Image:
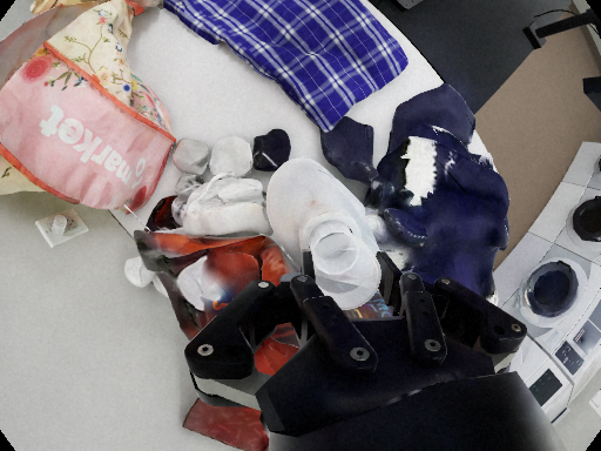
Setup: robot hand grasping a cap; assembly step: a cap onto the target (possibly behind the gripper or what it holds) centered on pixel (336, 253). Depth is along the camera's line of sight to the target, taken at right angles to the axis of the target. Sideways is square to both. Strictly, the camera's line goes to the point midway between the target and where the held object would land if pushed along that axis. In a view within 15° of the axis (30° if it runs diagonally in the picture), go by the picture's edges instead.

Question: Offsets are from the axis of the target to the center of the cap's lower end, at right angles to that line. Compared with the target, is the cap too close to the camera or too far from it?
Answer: Too close

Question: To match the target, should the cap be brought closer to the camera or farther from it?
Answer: Farther

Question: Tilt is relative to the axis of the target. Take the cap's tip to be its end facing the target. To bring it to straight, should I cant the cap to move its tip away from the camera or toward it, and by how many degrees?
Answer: Tip toward the camera, 4°

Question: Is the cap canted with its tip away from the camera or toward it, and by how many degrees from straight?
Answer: Tip away from the camera, 4°

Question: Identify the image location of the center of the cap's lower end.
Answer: [341, 265]

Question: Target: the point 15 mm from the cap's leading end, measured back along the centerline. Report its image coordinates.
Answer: [344, 273]

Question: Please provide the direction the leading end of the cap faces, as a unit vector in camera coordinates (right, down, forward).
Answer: [-0.01, -0.20, 0.98]

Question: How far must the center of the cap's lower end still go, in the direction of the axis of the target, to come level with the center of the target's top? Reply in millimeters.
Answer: 30.4 mm

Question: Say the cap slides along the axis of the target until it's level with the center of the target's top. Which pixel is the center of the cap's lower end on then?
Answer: [334, 249]
